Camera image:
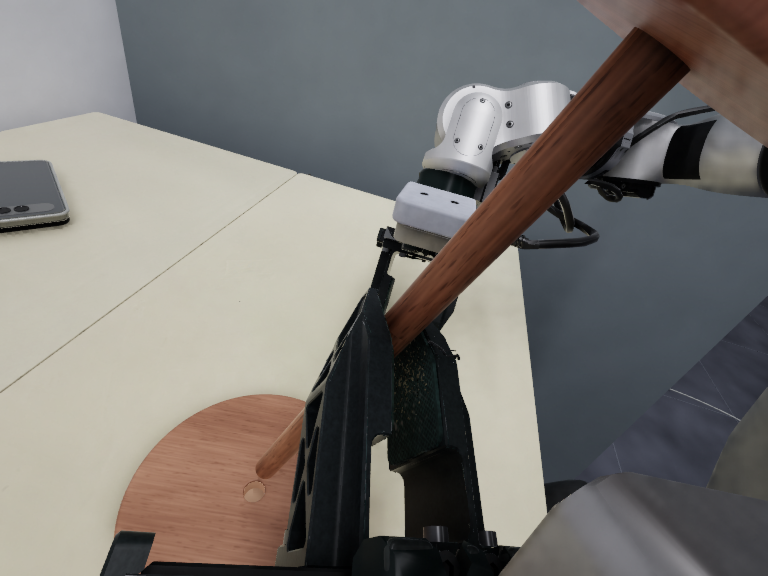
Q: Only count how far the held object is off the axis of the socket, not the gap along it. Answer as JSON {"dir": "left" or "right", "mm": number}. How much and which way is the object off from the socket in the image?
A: {"dir": "right", "mm": 6.2}
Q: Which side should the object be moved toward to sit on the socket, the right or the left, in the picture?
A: left
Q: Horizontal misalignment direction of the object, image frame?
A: right
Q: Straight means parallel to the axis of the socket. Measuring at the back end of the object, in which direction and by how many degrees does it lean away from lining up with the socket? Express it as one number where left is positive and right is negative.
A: -15°
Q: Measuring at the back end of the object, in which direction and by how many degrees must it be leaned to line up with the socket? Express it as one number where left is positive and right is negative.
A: +15°
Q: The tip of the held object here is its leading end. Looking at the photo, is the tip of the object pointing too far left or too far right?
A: It's pointing too far left.
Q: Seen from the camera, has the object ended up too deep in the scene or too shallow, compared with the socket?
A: Too shallow
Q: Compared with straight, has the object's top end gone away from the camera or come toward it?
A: Toward
